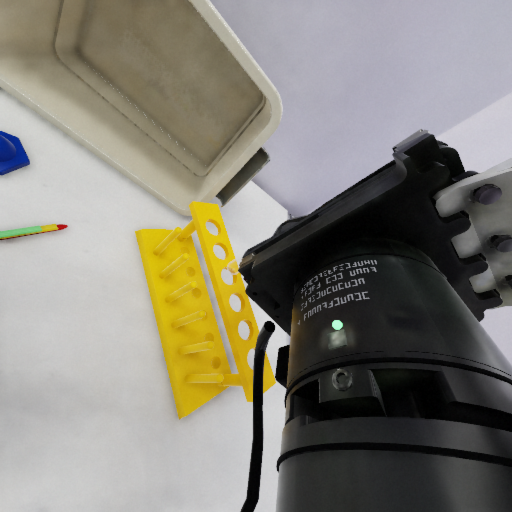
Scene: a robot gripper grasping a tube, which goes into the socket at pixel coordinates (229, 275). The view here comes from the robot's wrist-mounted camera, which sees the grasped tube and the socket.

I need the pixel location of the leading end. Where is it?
[229, 270]

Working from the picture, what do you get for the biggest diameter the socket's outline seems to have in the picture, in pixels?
19 px

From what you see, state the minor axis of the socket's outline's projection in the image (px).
14 px

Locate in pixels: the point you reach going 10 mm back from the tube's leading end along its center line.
[235, 266]

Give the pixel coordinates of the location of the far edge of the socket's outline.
[235, 272]

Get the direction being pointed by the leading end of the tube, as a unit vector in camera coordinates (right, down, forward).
[-0.74, 0.44, 0.51]

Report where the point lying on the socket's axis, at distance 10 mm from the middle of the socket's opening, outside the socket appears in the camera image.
[234, 273]

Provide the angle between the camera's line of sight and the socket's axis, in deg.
41°

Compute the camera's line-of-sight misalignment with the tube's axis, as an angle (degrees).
51°

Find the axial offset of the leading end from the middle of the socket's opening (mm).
16.7 mm

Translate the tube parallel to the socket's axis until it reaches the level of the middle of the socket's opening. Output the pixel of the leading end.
[220, 275]

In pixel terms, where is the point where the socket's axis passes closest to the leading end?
[237, 271]

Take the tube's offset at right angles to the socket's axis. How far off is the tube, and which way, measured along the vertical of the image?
5.4 mm toward the top

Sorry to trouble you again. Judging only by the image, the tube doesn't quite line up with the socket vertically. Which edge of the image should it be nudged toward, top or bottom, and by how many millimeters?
Bottom, 5.4 mm

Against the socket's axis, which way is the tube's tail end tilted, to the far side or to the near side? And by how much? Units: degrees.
Unclear from this view: probably between 1° to the far side and 29° to the far side. I'd look again from closer, or from another side.

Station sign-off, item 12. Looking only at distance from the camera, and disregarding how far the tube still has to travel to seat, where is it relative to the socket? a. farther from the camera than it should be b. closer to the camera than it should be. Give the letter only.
b
